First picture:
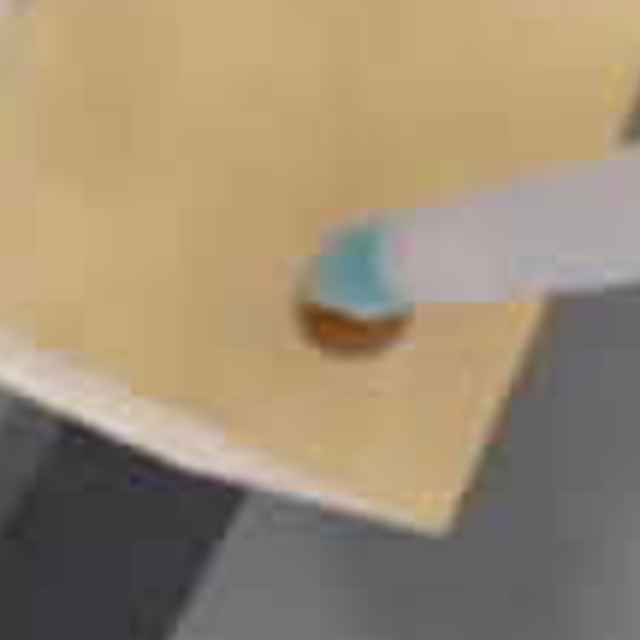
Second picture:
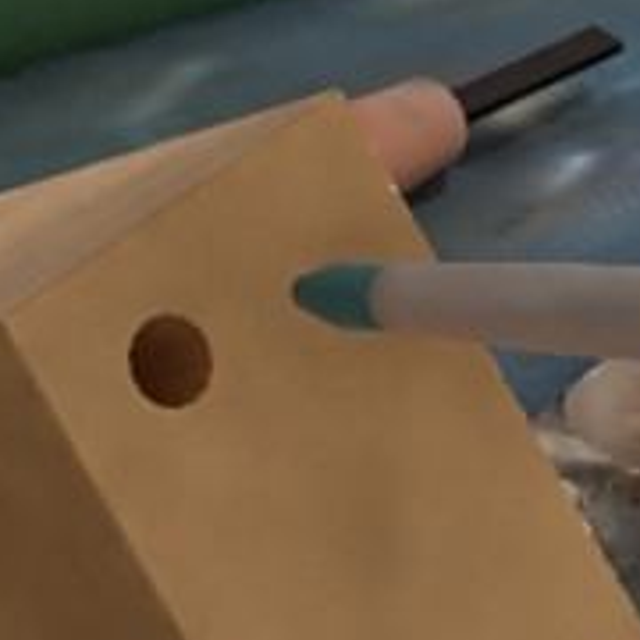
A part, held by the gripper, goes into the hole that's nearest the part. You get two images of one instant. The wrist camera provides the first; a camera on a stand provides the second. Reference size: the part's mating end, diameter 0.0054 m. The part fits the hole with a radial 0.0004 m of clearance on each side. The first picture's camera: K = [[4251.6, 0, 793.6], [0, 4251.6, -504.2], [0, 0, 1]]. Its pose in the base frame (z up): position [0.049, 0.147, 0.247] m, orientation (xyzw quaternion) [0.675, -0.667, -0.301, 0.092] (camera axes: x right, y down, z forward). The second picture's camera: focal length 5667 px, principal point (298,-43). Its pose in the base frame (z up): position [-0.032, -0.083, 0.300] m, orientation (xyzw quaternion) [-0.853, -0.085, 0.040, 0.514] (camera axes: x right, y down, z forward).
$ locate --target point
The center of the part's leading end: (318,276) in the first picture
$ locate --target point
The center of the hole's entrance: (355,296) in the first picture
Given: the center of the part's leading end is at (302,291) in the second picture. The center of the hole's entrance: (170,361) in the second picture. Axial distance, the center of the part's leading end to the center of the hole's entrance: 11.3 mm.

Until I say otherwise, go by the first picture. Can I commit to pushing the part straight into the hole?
No. Swing the part's tail end 8 degrees to the left and 5 degrees toward the bottom of the picture, pivoting on its leading end. Move the part 4.6 mm to the right and 1.2 mm toward the bottom of the picture. Then guide it straight in.
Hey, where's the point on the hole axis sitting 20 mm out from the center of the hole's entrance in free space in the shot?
(464,304)
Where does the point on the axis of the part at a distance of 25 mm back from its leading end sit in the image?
(539,231)
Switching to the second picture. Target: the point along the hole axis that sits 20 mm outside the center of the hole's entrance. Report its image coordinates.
(324,323)
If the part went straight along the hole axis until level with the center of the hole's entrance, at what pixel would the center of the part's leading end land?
(216,313)
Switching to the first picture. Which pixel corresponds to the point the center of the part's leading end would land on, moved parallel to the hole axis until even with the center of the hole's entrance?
(263,273)
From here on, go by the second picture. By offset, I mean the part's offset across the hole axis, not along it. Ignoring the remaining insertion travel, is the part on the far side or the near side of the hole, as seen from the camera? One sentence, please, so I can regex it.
It is on the far side.
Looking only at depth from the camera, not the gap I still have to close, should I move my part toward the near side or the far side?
Toward the near side.
